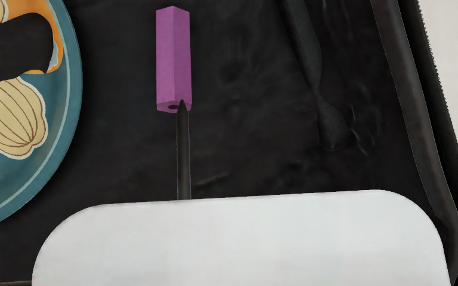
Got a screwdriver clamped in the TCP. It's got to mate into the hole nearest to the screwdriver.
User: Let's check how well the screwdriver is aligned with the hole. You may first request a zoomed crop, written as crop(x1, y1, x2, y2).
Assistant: crop(130, 80, 230, 180)
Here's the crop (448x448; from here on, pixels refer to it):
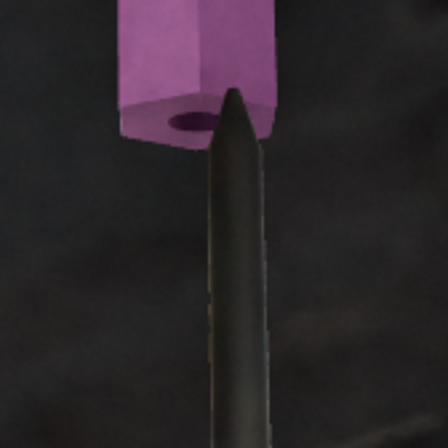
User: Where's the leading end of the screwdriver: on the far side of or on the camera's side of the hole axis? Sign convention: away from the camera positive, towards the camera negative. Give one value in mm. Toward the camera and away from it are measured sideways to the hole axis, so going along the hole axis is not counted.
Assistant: -9.9
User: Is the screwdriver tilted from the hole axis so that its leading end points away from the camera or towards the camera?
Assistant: away
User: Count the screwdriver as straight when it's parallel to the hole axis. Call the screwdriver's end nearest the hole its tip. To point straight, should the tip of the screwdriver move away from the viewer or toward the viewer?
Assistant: toward
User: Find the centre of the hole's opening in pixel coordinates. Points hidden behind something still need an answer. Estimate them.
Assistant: [197, 122]
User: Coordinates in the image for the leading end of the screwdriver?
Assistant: [233, 91]
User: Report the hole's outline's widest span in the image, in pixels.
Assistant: 59
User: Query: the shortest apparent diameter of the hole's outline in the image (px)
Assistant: 20
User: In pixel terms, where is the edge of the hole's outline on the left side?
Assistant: [167, 122]
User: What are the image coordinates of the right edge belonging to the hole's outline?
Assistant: [227, 122]
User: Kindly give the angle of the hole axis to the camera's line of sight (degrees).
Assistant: 70
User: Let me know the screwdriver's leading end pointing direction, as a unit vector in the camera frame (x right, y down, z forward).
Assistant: [-0.07, -0.91, 0.42]
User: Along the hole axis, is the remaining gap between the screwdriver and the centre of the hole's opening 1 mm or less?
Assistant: yes
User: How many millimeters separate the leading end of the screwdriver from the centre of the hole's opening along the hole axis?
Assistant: 0.3 mm
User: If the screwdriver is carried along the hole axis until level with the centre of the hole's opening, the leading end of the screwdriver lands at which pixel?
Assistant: [233, 88]
